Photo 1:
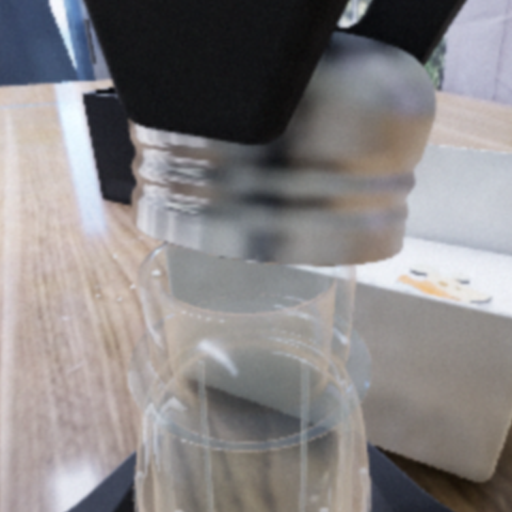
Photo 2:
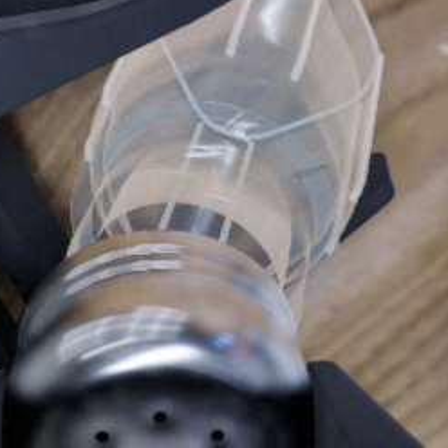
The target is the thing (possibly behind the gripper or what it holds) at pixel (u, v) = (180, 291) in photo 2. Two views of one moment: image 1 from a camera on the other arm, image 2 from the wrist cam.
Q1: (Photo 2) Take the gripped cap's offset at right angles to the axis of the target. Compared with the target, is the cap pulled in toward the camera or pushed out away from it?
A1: Pushed out

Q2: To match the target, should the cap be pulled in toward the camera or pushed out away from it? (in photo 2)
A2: Pulled in

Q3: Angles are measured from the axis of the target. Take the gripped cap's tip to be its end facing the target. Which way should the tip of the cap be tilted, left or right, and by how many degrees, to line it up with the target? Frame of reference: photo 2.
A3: Right, 12 degrees

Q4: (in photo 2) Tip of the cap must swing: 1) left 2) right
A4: 2

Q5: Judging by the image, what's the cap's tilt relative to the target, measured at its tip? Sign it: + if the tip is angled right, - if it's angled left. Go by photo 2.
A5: -12°
